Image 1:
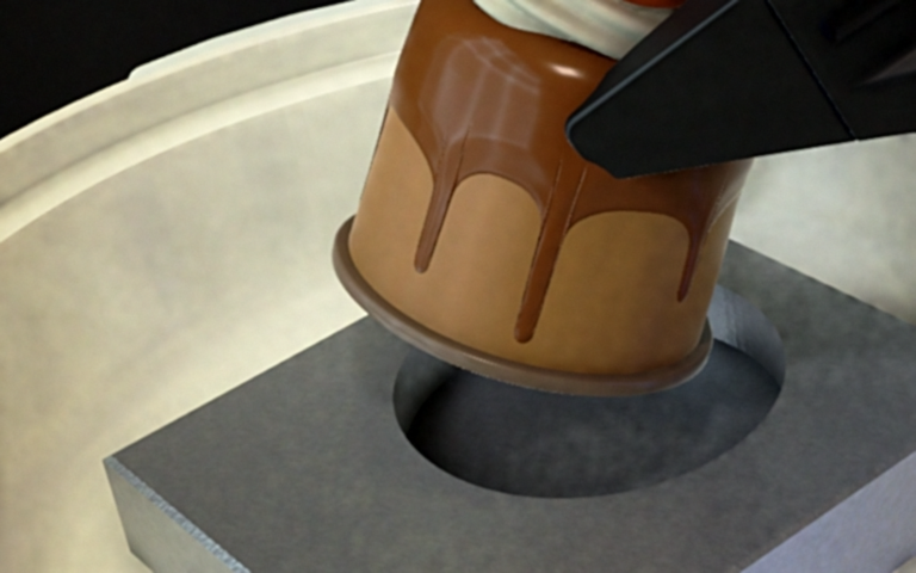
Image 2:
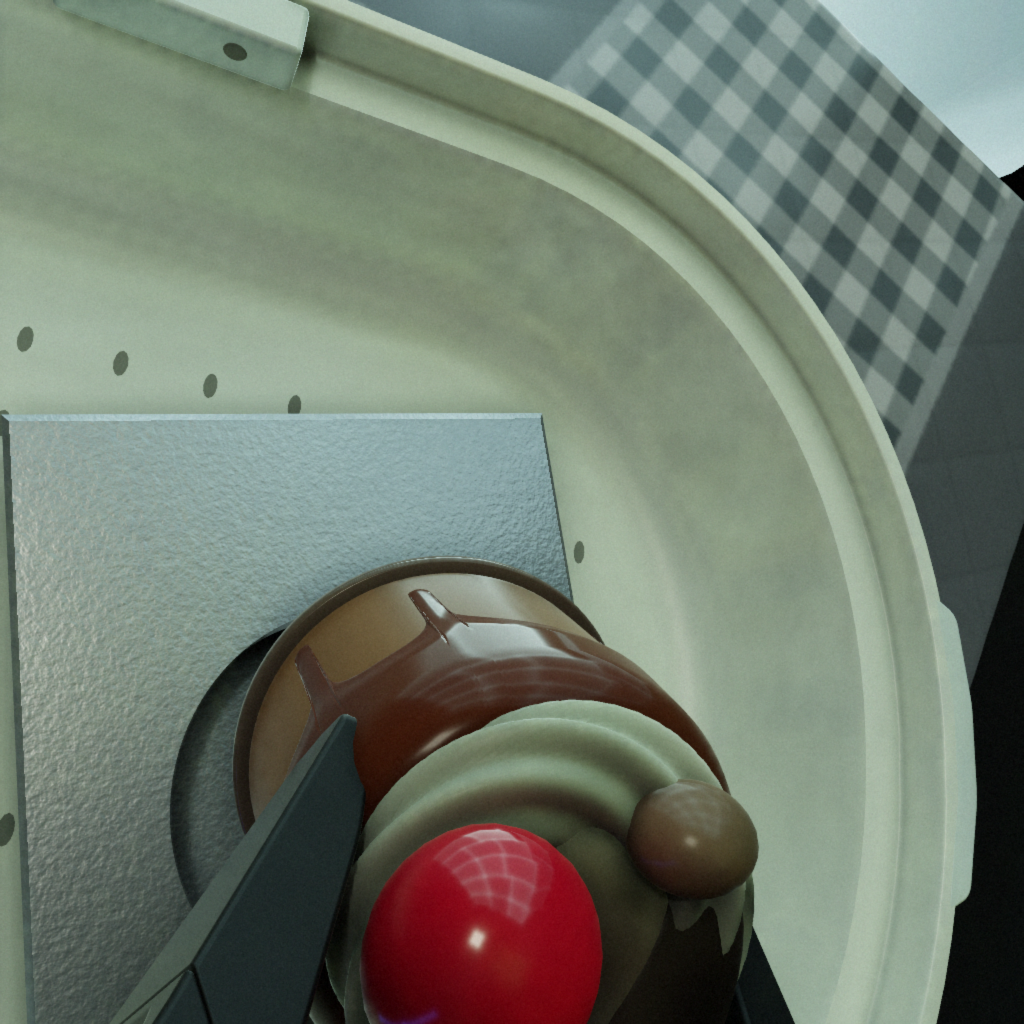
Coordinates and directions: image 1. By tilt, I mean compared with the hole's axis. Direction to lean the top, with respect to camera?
Toward the camera.

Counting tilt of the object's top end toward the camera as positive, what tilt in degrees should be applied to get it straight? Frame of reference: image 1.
7°

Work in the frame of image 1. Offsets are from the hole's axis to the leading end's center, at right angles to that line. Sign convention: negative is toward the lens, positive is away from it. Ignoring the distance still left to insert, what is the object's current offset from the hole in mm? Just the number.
2.3

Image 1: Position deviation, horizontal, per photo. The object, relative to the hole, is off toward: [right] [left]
Left

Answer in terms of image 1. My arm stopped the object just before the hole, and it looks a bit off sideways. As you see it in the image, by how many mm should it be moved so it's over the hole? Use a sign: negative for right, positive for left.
-8.9 mm

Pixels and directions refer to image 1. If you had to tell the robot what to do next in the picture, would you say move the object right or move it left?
I'd say move it right.

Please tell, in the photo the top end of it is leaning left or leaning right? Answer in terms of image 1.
right
